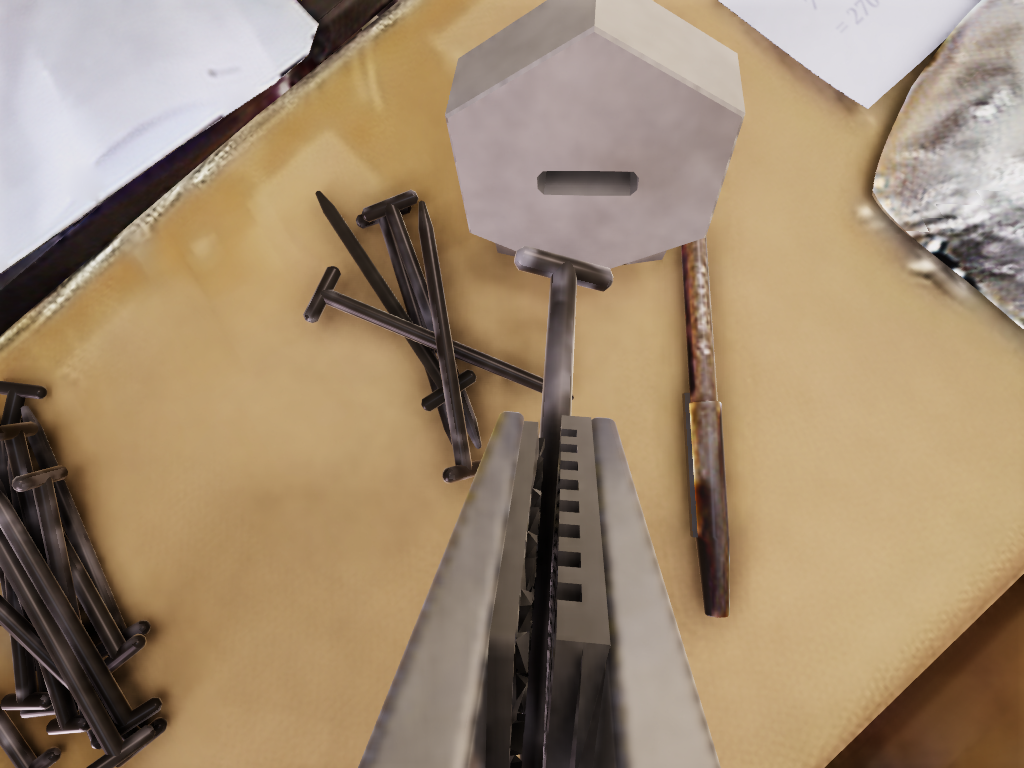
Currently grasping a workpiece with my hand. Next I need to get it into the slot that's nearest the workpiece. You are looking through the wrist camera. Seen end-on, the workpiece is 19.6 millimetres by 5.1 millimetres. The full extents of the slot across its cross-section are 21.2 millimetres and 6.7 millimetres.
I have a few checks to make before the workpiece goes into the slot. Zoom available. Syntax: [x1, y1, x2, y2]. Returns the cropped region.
[350, 120, 870, 640]
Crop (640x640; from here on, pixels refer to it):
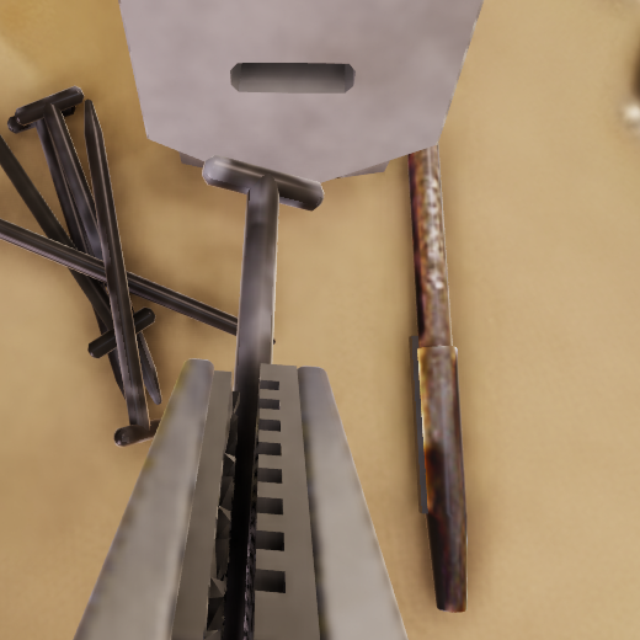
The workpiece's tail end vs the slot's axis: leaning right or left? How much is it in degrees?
0.8° right
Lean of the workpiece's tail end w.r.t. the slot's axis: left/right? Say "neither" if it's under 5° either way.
neither
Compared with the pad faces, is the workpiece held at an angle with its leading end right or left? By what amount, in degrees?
0.2° left
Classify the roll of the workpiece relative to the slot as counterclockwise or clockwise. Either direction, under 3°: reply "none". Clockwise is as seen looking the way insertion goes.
Clockwise
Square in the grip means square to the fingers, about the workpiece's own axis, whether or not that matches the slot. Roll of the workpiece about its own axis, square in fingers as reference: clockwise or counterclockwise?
Clockwise
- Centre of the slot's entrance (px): (291, 78)
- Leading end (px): (264, 171)
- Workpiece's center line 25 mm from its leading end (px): (256, 309)
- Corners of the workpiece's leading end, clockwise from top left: (209, 147), (327, 178), (315, 194), (201, 165)
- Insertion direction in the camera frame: [0.10, -0.88, 0.46]
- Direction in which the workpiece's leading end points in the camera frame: [0.09, -0.88, 0.46]
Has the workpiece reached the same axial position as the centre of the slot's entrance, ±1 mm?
No
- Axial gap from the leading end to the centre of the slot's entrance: 20.8 mm
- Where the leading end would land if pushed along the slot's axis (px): (271, 77)
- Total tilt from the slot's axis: 0.8°
